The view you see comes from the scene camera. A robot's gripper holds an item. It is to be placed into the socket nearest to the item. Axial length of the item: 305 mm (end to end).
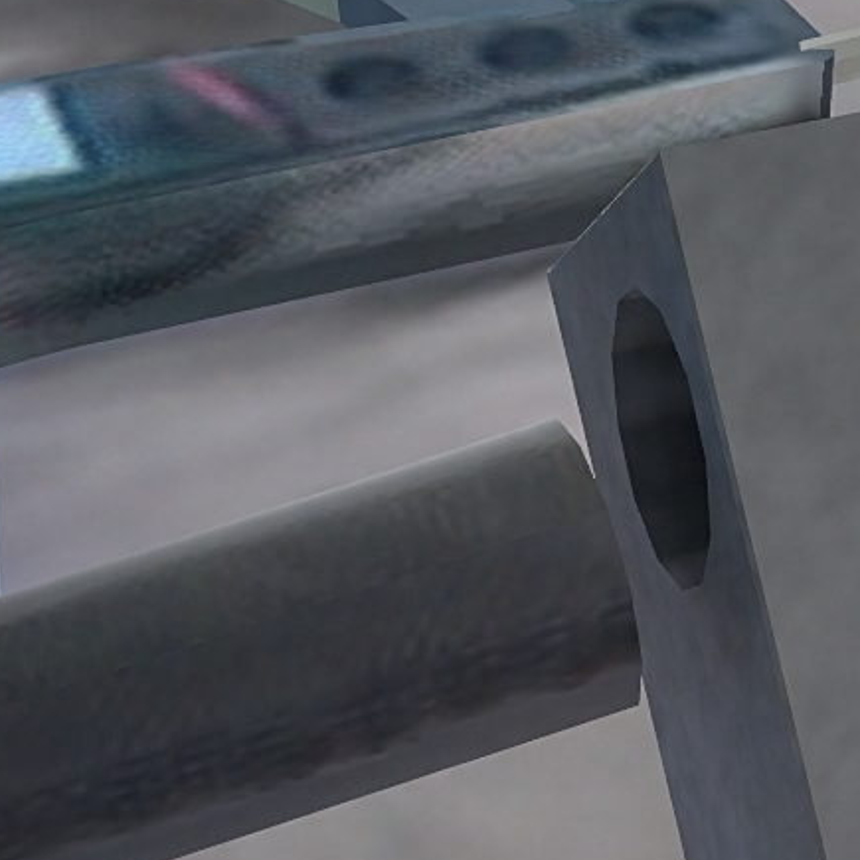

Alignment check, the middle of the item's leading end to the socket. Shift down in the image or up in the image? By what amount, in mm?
12 mm up

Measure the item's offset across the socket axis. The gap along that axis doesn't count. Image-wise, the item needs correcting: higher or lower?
Higher

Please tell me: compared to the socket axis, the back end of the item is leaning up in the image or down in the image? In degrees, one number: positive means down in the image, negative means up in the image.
5

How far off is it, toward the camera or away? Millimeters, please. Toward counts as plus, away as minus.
+14 mm

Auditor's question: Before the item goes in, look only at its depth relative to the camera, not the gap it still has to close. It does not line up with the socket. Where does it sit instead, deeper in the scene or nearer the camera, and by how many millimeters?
Nearer the camera, 14 mm

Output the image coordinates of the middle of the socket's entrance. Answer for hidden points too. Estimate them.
(659, 440)

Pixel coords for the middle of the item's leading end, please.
(595, 563)

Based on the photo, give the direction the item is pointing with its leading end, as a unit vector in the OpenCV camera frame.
[0.93, -0.32, 0.21]

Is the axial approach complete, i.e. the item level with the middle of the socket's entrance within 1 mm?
No

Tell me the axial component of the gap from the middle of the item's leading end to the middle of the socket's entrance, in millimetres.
14

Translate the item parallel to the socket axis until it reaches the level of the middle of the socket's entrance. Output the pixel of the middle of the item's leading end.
(710, 538)
